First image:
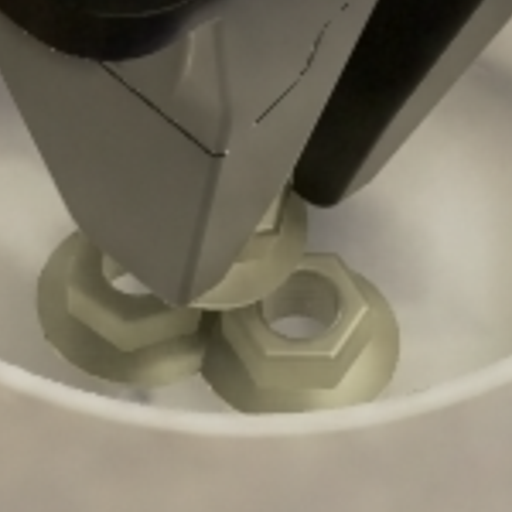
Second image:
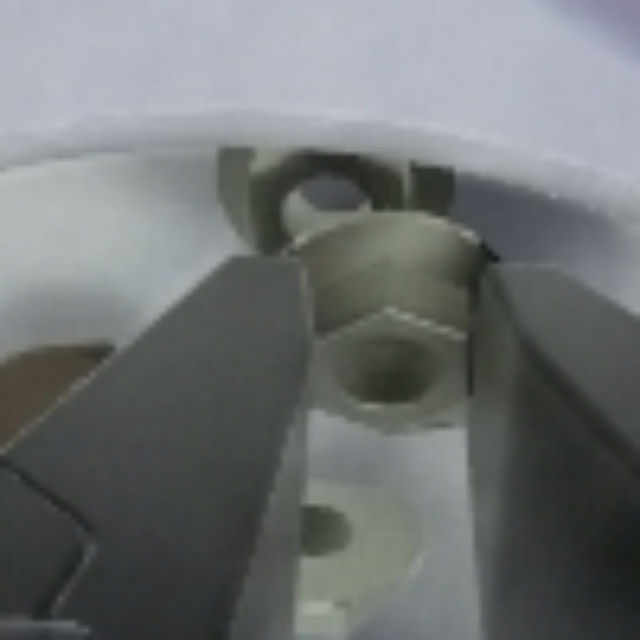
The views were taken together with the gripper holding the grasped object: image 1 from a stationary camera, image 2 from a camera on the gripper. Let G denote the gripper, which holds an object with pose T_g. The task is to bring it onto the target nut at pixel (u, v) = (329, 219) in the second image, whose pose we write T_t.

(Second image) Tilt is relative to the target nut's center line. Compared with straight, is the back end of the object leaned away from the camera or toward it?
Away from the camera

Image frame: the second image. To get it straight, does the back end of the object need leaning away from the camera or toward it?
Toward the camera

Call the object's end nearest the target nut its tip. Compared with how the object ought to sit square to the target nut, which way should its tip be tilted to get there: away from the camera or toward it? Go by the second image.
Away from the camera

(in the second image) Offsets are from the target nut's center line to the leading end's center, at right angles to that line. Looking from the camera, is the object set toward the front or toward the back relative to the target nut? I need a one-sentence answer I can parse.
It is set toward the back.

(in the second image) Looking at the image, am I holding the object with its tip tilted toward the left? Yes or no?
Yes

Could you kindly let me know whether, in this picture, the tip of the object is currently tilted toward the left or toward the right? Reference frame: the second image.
The tip is tilted toward the left.

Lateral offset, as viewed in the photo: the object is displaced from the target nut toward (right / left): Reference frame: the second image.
Right
